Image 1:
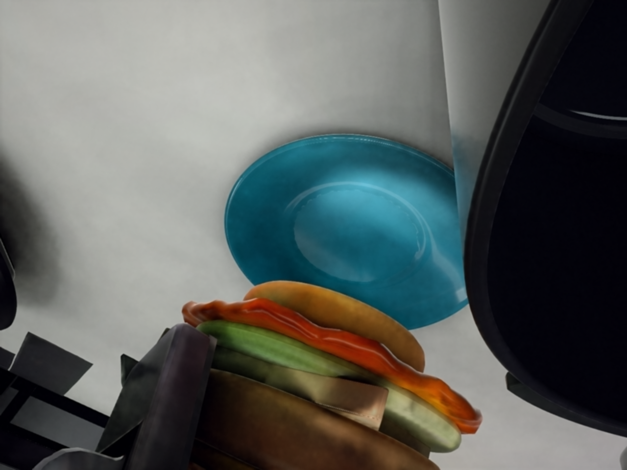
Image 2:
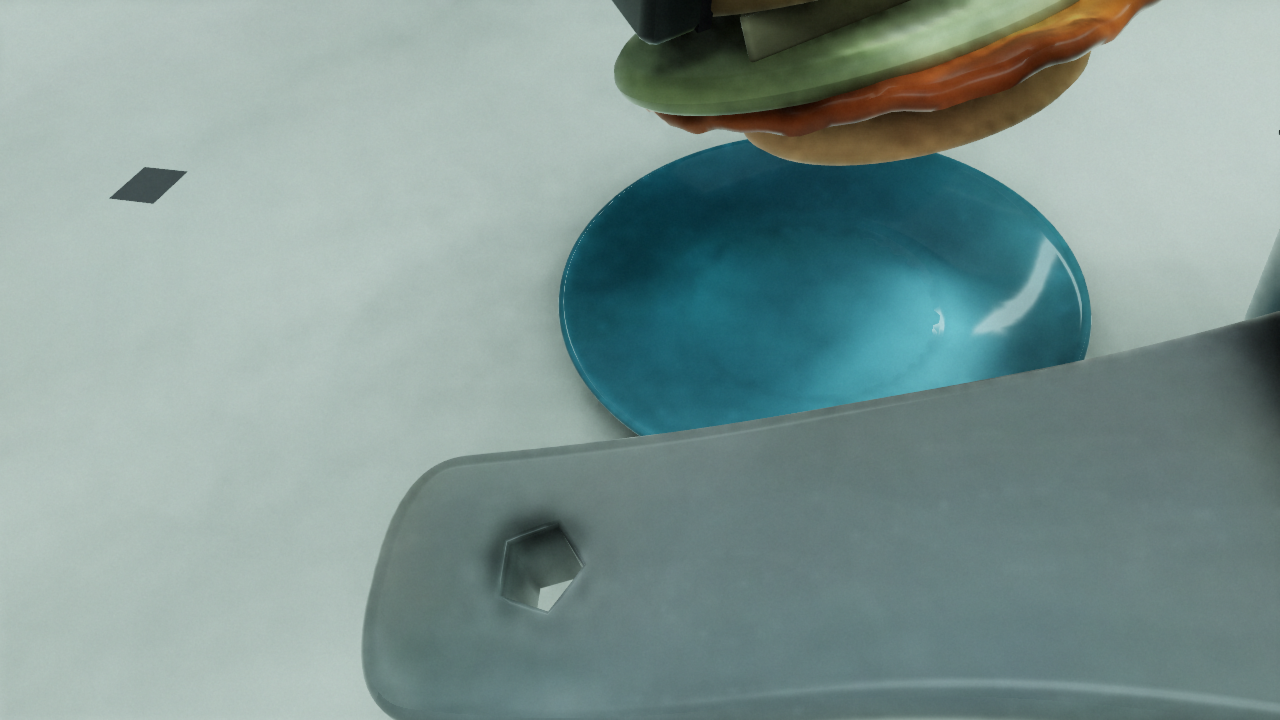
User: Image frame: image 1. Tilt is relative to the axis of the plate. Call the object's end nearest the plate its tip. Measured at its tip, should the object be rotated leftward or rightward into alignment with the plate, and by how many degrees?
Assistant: Leftward, 7.0°

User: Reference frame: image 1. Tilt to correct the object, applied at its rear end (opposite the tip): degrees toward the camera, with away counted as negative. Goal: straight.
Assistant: 15.4°

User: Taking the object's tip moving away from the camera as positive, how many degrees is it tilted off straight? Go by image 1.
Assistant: -15.4°

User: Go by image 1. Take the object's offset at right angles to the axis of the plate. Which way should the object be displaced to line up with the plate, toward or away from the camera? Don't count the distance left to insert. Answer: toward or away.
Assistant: away

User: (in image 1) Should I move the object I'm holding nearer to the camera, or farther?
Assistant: I should move it farther.
